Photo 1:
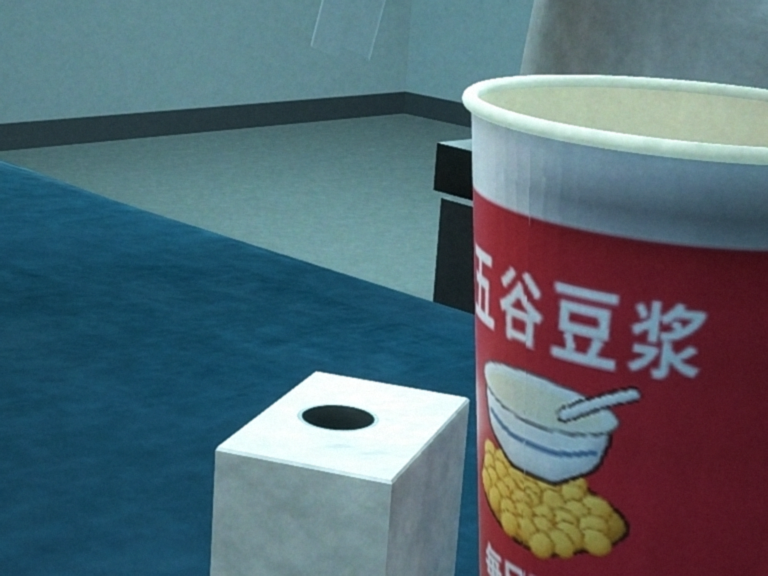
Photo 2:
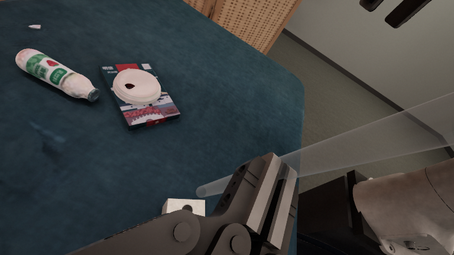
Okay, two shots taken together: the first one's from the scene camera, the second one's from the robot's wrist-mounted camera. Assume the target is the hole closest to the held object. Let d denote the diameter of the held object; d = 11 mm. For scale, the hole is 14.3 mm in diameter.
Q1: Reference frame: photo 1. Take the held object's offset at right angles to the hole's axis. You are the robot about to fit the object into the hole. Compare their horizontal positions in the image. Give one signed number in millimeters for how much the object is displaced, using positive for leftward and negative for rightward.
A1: +3.9 mm
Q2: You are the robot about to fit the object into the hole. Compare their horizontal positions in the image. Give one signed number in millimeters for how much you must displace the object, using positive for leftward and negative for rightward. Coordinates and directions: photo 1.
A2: -3.9 mm
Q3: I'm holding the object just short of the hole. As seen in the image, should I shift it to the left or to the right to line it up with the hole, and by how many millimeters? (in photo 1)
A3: To the right, 3.9 mm
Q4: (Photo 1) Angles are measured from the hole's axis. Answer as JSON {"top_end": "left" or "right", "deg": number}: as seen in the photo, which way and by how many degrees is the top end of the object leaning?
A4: {"top_end": "right", "deg": 11}
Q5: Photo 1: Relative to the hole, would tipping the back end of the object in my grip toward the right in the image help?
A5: No
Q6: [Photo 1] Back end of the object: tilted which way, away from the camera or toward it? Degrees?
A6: Toward the camera, 3°
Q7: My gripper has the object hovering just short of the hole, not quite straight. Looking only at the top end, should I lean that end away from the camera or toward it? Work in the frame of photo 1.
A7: Away from the camera.
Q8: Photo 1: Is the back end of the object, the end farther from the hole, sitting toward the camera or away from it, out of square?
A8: Toward the camera
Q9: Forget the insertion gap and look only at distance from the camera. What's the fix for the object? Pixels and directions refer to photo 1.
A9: Move it away from the camera.
